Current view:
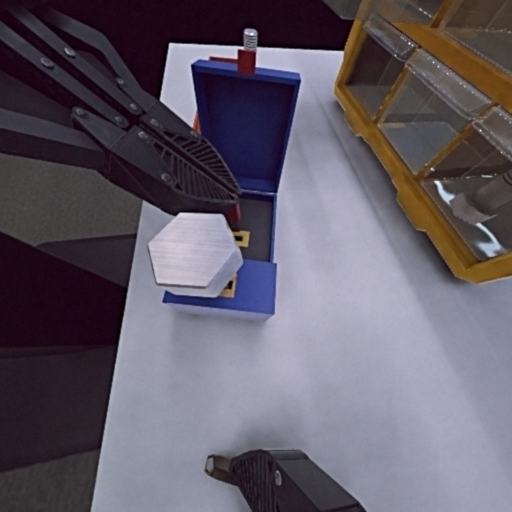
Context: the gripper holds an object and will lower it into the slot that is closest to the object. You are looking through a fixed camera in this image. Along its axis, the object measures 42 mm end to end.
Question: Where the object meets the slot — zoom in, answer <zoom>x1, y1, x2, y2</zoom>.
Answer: <zoom>200, 200, 300, 300</zoom>
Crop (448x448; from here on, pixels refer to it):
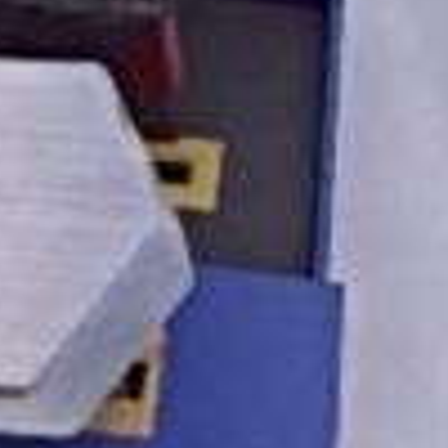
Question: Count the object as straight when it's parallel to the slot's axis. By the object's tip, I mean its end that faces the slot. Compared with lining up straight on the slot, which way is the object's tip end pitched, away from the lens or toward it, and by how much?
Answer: Toward the lens, 4.4°
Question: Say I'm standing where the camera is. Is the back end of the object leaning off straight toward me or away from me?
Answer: Away
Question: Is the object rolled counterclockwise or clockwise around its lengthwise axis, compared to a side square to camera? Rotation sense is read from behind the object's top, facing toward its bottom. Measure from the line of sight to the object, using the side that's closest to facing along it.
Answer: clockwise
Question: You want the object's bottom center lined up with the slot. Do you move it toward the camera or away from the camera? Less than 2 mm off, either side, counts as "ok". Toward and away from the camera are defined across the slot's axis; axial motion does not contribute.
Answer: ok
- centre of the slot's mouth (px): (161, 168)
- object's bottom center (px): (152, 135)
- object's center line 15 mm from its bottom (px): (141, 88)
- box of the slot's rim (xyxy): [126, 150, 196, 187]
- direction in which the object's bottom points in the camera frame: [0.04, 0.48, 0.87]
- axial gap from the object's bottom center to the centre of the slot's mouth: 12.4 mm
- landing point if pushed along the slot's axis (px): (154, 165)
